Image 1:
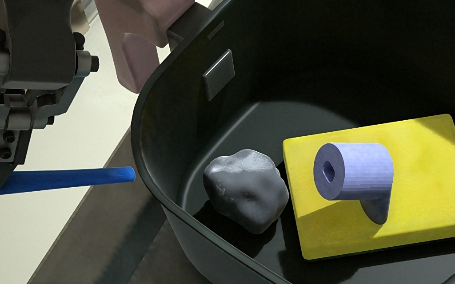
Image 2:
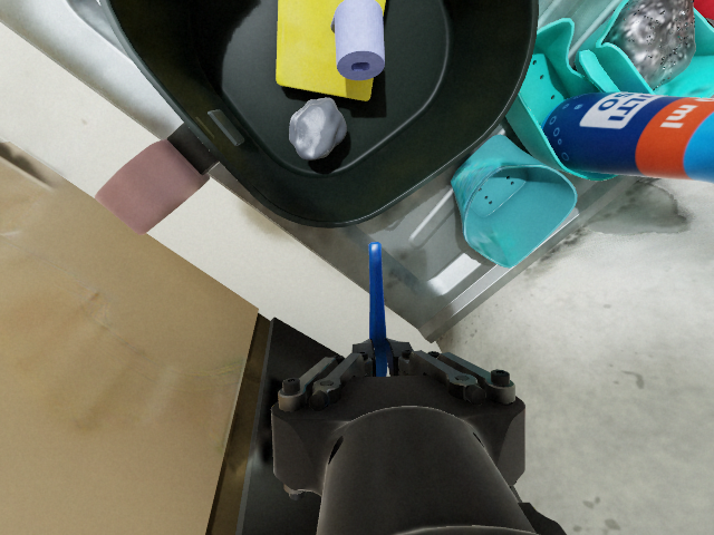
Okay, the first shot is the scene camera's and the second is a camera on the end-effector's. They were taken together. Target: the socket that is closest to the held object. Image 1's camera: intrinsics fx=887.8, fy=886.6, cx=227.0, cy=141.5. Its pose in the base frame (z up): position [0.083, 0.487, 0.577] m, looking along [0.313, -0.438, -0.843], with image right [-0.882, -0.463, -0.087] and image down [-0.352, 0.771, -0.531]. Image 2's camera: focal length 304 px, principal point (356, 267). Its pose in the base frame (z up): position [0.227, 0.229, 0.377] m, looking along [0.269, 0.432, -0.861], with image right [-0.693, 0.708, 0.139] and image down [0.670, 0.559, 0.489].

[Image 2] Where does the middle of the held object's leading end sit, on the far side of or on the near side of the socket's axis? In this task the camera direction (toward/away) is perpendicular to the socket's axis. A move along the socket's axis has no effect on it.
near side
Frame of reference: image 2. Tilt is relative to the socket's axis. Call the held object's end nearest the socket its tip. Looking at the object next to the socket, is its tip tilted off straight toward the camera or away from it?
Its tip is tilted off toward the camera.
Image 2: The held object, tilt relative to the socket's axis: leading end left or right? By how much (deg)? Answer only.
0°
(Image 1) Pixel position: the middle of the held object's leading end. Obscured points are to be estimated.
(134, 174)
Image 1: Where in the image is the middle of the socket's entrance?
(328, 171)
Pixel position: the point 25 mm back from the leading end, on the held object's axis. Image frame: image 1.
(86, 177)
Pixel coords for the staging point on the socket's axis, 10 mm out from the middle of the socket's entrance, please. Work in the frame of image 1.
(314, 171)
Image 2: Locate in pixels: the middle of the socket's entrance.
(360, 66)
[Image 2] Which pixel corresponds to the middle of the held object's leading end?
(374, 241)
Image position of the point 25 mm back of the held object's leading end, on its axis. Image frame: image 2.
(376, 276)
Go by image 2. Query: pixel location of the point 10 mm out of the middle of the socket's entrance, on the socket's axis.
(361, 81)
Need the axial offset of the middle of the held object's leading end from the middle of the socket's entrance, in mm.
124.1
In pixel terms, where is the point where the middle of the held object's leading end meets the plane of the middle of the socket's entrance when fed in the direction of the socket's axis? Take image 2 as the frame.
(366, 63)
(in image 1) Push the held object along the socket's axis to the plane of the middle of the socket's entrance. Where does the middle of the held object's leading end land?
(334, 172)
